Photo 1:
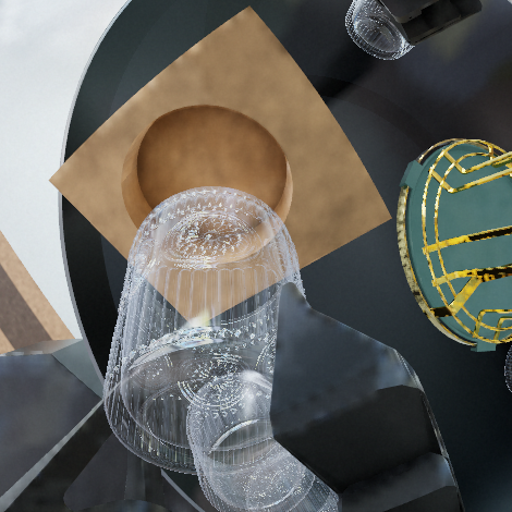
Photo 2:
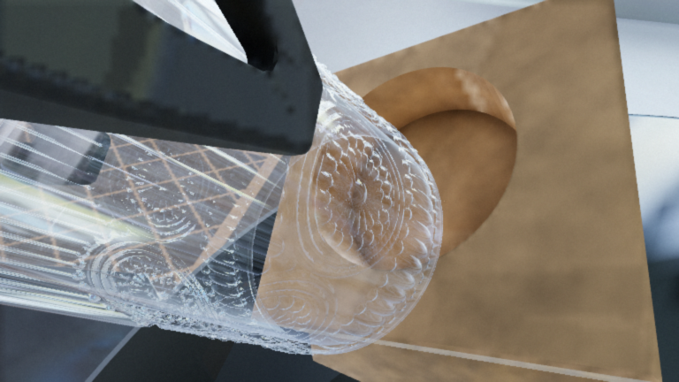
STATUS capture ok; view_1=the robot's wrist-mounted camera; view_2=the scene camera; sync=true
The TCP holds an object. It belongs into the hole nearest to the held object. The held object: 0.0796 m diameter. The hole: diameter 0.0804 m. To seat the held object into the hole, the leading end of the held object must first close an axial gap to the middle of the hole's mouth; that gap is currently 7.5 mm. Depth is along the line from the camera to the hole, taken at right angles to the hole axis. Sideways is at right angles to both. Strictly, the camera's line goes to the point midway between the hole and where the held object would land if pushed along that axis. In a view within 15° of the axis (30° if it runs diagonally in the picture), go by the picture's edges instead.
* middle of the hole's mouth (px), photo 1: [205, 190]
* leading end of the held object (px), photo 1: [212, 261]
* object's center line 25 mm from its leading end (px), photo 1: [213, 290]
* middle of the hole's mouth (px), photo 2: [398, 160]
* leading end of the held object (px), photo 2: [332, 232]
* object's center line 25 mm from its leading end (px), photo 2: [287, 209]
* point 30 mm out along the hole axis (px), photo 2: [353, 115]
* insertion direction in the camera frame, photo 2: [0.57, 0.40, 0.72]
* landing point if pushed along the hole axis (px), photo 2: [345, 238]
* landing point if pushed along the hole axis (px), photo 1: [214, 254]
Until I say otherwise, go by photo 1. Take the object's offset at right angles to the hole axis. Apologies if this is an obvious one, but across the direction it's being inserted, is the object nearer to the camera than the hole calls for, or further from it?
further
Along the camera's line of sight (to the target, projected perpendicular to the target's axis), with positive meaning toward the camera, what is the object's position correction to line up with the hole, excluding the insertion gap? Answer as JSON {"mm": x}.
{"mm": 32.7}
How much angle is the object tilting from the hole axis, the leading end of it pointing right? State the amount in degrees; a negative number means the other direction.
-5
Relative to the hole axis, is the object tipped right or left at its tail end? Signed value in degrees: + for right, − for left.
5
